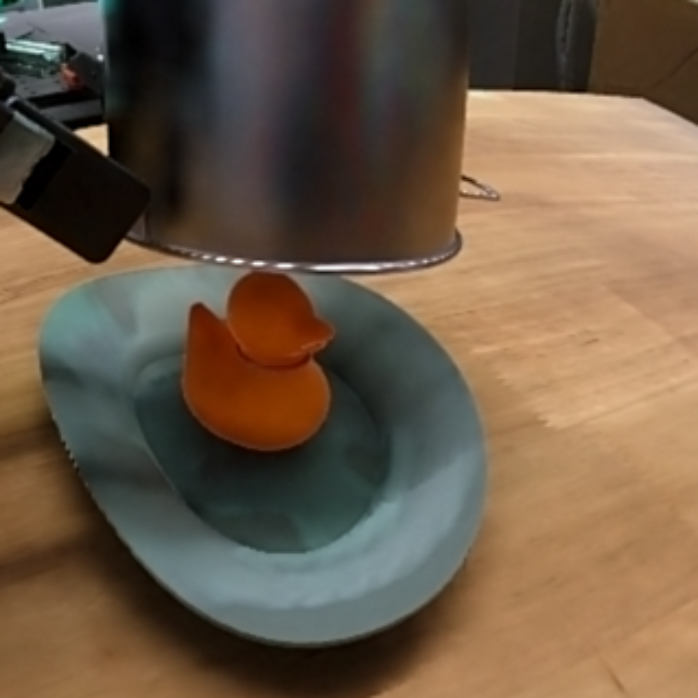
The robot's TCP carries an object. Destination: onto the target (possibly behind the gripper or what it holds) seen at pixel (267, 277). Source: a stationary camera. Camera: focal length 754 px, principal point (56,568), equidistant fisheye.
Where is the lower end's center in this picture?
(283,217)

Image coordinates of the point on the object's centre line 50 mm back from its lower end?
(283,34)

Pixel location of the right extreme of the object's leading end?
(458,236)

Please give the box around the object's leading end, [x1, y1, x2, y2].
[103, 179, 462, 278]

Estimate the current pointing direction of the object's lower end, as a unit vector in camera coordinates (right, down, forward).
[0.09, 0.74, 0.66]

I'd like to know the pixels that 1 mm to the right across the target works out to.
3.7

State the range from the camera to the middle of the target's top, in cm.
20.7 cm

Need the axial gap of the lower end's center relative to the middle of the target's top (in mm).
13 mm

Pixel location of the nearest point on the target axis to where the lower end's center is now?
(267,233)

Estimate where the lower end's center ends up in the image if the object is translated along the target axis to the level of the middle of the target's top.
(282,260)

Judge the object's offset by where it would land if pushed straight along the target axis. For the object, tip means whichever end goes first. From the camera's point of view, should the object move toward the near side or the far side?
Toward the near side.

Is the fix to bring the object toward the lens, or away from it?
Toward the lens, 11 mm.

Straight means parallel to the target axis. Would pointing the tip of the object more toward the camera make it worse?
Yes

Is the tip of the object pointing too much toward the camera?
Yes

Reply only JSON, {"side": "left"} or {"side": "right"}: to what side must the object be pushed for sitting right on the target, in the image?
{"side": "left"}

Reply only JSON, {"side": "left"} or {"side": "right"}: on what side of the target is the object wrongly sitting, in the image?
{"side": "right"}
